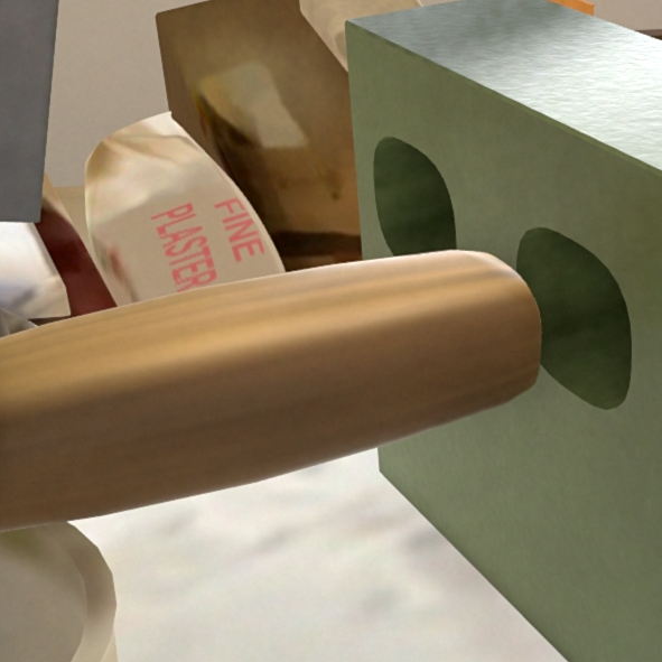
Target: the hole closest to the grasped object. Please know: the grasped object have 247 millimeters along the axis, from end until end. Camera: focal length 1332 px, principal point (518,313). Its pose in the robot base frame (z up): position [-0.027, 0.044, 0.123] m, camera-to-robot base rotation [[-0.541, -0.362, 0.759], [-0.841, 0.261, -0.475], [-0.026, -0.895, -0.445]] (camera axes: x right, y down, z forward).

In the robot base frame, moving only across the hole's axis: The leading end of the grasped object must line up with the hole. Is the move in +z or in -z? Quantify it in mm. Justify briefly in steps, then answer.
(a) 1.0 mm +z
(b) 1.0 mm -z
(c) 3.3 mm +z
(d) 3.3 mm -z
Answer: Move down in the image ≈ 2.7 mm, along [-0.51, 0.00, -0.86]
Move away from the camera ≈ 2.0 mm, along [0.86, 0.00, -0.51]
z: 2.7 × -0.86 + 2.0 × -0.51 = -3.3 mm
So: d
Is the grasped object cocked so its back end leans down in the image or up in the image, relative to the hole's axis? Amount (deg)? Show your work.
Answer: Leading end at (509,318)
50 mm back along its center line: (186,392)
If it were straight, that would be at (193,417)
The difference has a component of 25.1 px up in the image
At about 7.51 px/mm, that's 25.1 / 7.51 = 3.3 mm
Its back end leans asin(3.3 / 50) = 4° that way, so its leading end points down in the image
So: 4 degrees up
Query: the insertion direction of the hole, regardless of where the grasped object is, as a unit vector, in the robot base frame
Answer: [0.00, -1.00, 0.00]
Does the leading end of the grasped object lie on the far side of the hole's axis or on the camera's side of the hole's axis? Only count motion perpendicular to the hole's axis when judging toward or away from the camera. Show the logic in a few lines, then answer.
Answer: Leading end at (509,318), hole at (570,317)
Gap along the axis ≈ 11.4 mm
Pushed straight in, it lands at (571,299)
Its miss has a component of 6.4 px towards the camera
Scale that way ≈ 3.27 px/mm
Offset = 6.4 / 3.27 = 2.0 mm
So: camera's side
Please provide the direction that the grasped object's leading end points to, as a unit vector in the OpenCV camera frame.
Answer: [0.86, -0.20, 0.47]
